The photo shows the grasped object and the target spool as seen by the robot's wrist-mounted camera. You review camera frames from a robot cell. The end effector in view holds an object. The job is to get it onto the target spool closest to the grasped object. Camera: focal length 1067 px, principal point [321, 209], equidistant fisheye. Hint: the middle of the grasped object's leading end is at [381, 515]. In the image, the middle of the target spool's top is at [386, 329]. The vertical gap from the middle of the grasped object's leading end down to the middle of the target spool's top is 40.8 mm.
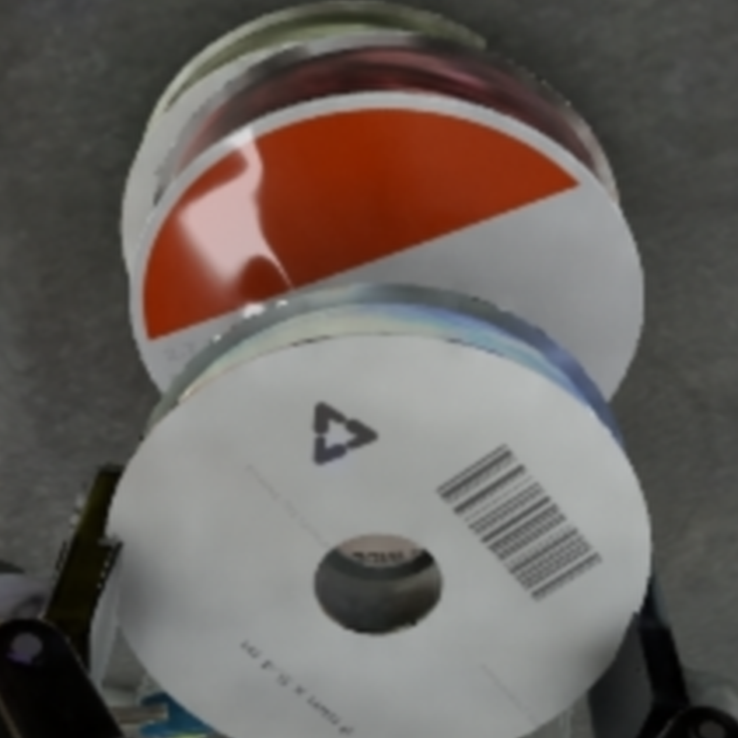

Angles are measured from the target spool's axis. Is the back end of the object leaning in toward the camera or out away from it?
toward
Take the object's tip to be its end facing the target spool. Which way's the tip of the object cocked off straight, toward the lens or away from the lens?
Away
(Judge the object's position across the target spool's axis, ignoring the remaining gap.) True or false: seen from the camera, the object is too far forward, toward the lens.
False
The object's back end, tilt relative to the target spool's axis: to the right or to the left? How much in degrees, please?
Right, 1.2 degrees
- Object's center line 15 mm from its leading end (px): [382, 569]
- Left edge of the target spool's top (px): [129, 323]
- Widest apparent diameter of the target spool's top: 517 px
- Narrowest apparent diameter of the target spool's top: 402 px
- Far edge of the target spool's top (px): [382, 501]
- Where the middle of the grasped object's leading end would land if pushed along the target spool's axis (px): [384, 354]
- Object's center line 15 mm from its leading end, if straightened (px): [379, 588]
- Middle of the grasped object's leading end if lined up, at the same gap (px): [382, 490]
